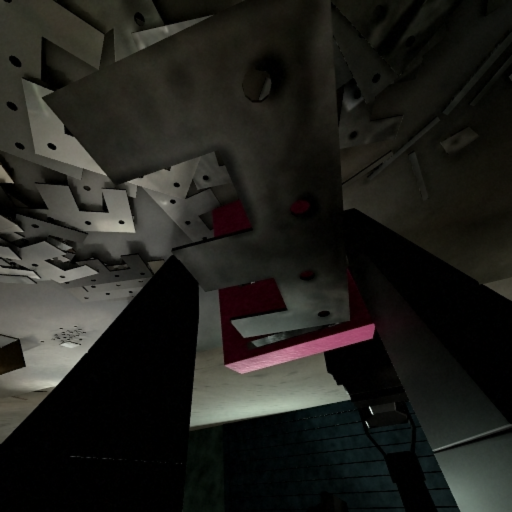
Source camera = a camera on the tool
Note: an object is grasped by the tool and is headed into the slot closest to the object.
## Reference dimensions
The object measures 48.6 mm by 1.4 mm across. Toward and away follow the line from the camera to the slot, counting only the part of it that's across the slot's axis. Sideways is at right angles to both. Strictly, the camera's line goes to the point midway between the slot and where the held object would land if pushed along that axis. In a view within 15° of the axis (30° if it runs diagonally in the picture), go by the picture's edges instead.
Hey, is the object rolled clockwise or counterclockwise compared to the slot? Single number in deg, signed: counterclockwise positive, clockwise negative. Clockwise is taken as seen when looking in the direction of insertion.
-6.7
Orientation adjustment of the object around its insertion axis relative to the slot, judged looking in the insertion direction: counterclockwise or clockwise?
counterclockwise
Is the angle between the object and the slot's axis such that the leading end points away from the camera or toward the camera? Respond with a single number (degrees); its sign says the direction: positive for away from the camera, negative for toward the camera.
-5.7
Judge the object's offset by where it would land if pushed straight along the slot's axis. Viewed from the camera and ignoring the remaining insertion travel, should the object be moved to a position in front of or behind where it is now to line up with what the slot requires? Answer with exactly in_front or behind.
behind
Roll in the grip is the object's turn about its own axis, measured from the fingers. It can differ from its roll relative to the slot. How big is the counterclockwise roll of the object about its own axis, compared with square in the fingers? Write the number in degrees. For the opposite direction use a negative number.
0.0
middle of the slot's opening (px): (293,333)
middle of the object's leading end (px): (294,328)
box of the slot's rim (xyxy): [250, 316, 340, 349]
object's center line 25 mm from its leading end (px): (281,299)
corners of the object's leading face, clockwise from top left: (243,335), (349,317), (350,320), (243,337)
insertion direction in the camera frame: [0.32, 0.56, 0.77]
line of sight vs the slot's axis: 19.9 deg
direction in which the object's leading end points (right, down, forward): [0.31, 0.65, 0.70]
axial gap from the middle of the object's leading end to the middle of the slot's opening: 26.7 mm
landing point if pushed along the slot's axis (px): (303,344)
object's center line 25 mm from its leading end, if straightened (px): (281,306)
